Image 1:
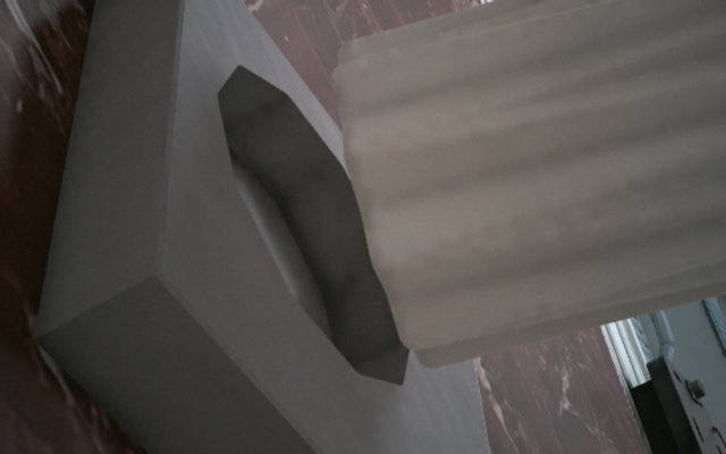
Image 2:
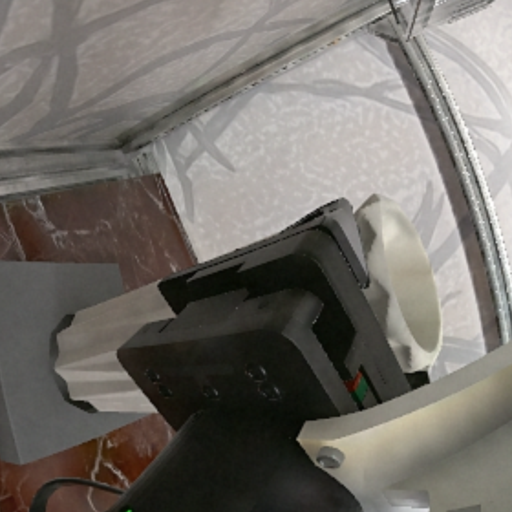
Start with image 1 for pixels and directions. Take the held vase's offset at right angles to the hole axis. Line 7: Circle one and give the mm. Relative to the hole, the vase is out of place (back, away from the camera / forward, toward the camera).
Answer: Back, away from the camera, 1.7 mm
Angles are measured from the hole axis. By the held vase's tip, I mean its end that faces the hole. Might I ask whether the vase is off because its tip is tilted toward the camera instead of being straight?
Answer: Yes
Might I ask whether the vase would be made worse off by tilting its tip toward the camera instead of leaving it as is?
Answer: Yes
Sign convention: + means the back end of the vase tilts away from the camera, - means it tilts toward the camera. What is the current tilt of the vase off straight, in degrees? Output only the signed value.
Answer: +8
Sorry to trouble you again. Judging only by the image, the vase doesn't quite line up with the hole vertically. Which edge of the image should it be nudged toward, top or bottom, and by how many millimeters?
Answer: Top, 3.2 mm
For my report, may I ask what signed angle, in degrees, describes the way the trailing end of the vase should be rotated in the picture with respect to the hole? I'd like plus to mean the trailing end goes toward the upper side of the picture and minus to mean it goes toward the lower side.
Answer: +13°
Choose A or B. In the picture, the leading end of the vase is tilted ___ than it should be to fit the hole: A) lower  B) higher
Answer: B
